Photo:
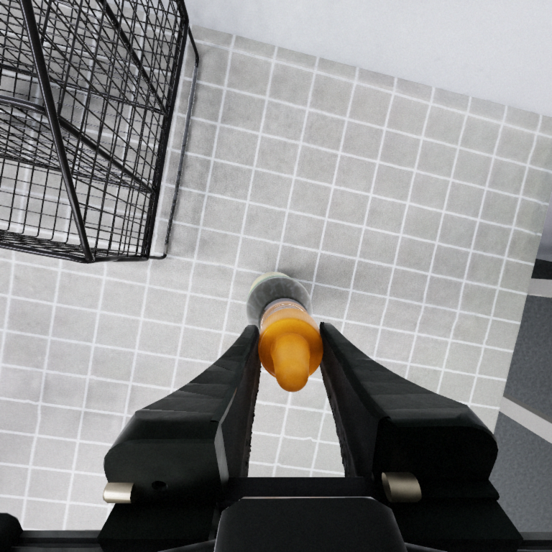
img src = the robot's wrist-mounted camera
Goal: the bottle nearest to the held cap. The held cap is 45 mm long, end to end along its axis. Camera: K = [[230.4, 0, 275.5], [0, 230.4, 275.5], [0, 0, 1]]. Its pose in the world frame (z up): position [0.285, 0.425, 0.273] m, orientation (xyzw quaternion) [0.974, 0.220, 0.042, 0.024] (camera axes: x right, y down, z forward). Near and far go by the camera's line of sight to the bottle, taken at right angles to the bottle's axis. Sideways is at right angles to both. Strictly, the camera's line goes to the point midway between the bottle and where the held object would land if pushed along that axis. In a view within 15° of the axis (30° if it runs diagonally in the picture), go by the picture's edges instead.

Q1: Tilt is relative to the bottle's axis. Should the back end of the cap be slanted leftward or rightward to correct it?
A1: It should be slanted rightward.
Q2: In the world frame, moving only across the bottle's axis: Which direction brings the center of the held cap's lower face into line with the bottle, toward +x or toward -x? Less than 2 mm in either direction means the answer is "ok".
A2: ok
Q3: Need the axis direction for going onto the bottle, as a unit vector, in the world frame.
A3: [0.00, 0.00, -1.00]
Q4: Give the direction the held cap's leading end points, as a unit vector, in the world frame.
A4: [0.10, 0.05, -0.99]
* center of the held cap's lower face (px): [289, 337]
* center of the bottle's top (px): [286, 328]
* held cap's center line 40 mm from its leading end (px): [292, 375]
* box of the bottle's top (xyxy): [265, 306, 307, 349]
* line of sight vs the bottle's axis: 18 degrees
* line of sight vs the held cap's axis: 19 degrees
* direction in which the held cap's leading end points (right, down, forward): [0.04, -0.07, 1.00]
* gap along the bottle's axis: 17.5 mm
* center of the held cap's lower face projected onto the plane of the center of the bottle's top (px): [286, 327]
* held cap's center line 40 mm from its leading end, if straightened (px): [304, 374]
